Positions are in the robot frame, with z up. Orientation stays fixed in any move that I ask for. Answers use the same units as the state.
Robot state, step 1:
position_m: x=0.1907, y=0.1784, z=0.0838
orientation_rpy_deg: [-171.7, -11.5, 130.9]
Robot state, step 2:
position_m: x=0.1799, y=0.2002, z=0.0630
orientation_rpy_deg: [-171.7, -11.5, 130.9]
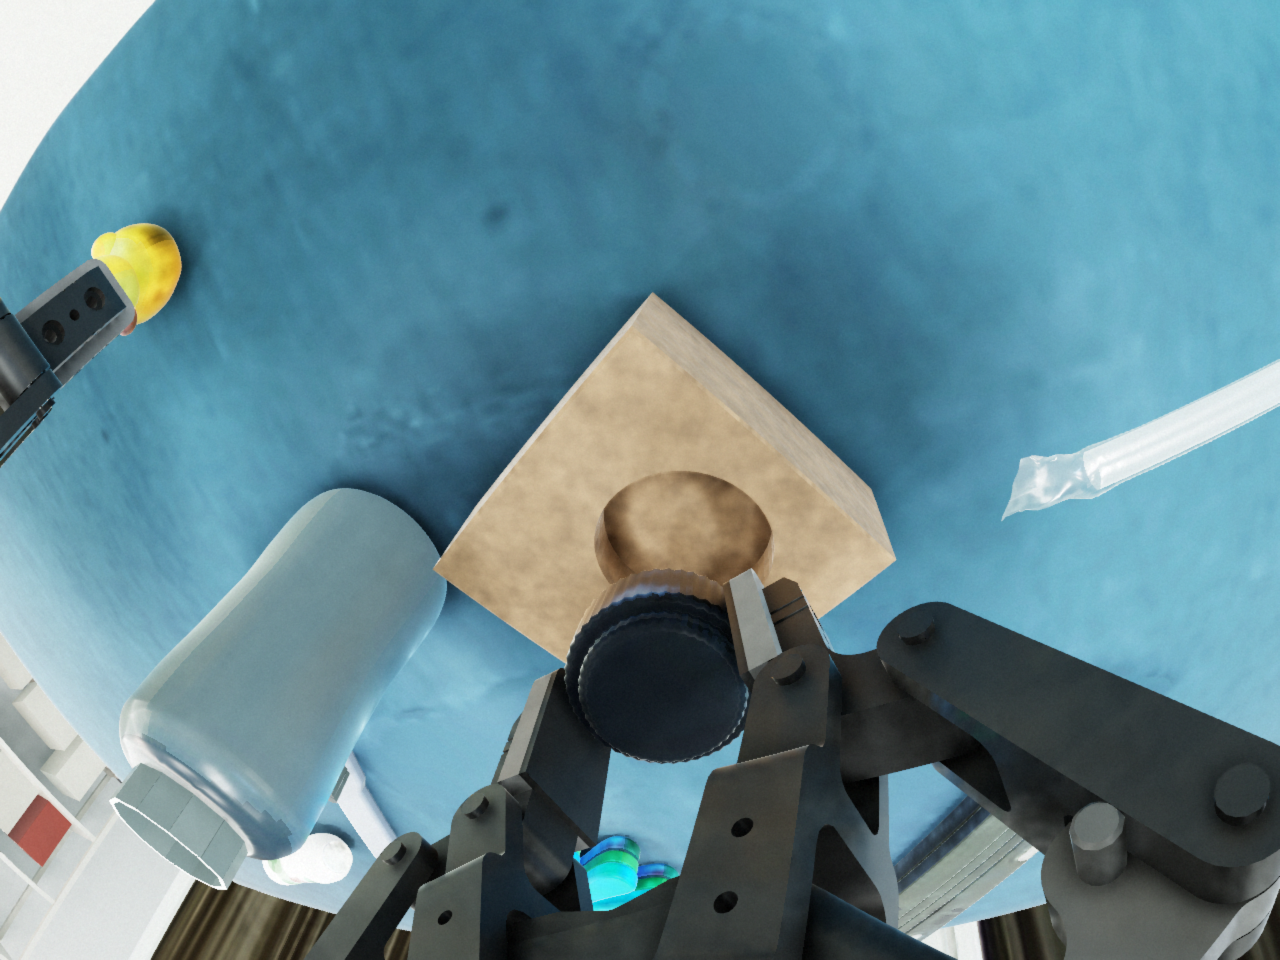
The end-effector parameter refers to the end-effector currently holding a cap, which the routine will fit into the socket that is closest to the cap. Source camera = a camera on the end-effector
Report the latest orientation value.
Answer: [-171.7, -11.5, 130.9]
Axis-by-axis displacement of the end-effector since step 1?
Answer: x=-0.0108, y=0.0218, z=-0.0208
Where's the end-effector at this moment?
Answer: x=0.1799, y=0.2002, z=0.0630
